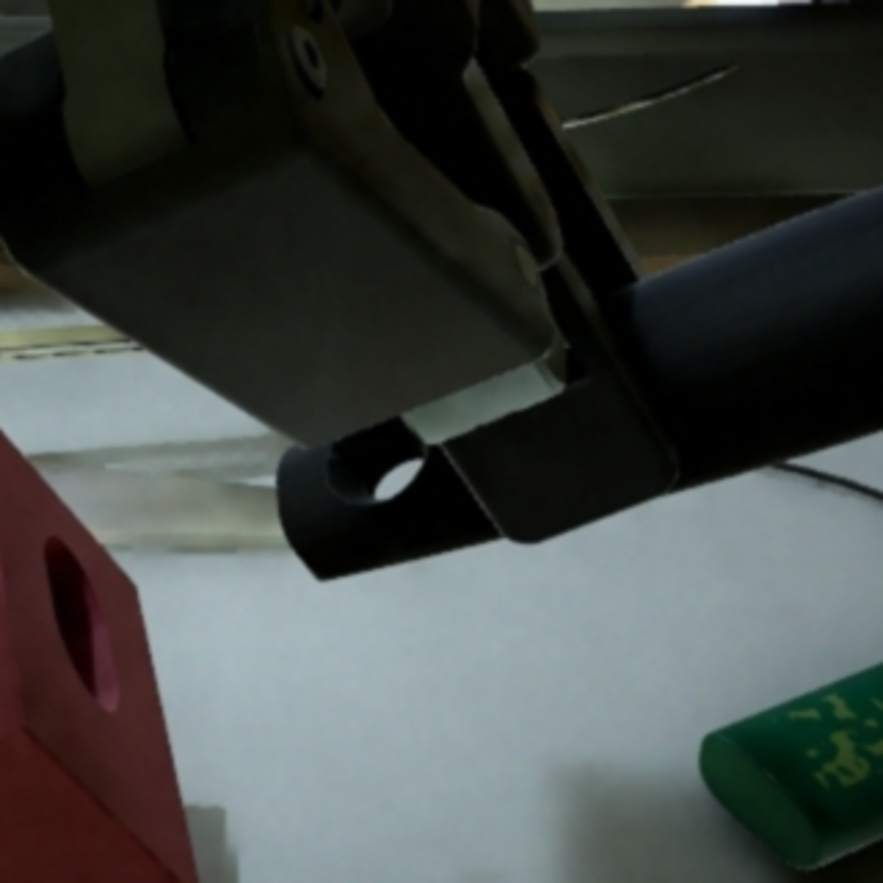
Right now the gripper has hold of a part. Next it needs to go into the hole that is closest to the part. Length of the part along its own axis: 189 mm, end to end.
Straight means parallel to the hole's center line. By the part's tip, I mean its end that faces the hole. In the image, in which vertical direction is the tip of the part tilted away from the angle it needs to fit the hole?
Up
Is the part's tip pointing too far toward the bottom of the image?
No
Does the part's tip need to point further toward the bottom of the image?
Yes
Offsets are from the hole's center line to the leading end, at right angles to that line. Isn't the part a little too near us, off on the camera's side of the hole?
No
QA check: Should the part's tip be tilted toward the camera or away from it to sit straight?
The tip should be tilted 7° toward the camera.
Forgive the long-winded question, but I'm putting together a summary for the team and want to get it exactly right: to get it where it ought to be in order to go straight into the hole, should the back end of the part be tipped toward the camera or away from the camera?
Away
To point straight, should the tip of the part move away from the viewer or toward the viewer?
toward
